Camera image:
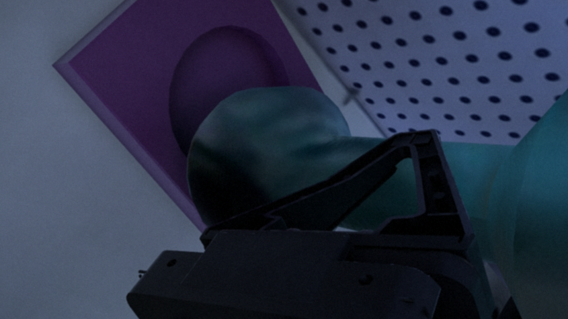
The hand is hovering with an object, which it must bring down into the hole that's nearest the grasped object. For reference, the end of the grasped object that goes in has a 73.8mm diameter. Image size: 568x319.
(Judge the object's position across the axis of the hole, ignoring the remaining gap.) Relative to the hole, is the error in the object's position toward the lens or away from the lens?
Toward the lens
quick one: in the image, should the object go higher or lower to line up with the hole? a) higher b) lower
a
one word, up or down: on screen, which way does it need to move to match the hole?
up
